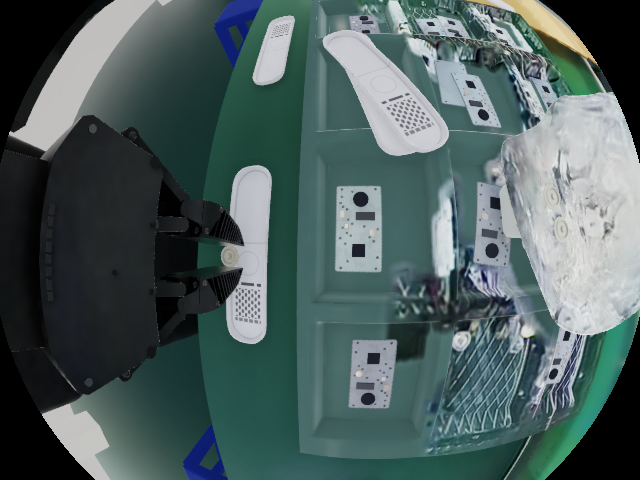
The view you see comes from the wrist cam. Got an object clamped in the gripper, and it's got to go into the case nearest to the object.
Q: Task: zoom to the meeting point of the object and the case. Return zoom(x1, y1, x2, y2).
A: zoom(80, 70, 360, 350)
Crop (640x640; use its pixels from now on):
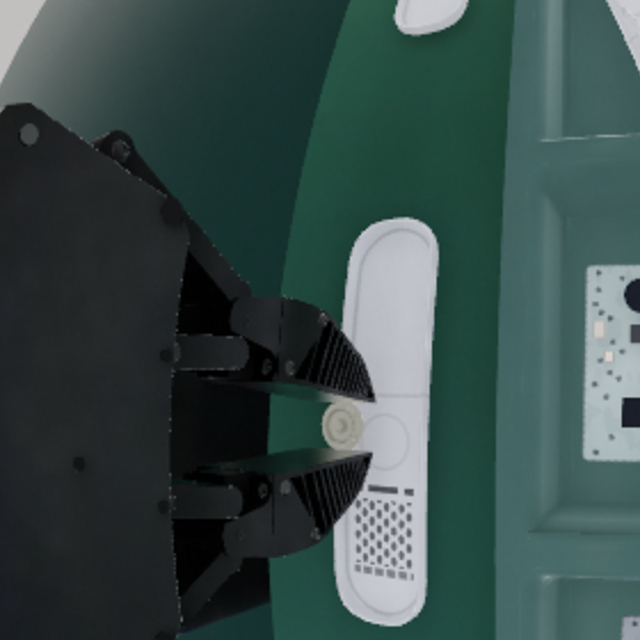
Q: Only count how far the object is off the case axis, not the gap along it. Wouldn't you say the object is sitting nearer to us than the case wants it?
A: No
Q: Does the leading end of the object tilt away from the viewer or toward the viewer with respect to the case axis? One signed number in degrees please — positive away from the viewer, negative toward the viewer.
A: 0
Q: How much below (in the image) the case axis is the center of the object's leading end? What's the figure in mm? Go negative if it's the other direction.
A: +3
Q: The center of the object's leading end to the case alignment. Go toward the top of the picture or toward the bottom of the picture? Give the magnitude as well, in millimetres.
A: 3 mm up
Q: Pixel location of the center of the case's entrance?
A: (377, 419)
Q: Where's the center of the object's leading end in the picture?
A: (343, 426)
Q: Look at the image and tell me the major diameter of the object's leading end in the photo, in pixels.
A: 51
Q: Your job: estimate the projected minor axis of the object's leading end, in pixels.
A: 41
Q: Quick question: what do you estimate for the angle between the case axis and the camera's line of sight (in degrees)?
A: 30
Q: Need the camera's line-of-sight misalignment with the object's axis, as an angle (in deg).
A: 33
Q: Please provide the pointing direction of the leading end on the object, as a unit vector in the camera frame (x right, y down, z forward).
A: [0.18, 0.07, 0.98]
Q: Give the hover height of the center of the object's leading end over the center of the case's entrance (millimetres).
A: 1
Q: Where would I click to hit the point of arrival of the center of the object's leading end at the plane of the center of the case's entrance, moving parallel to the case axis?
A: (344, 426)
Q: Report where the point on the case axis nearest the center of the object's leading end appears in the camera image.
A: (376, 419)
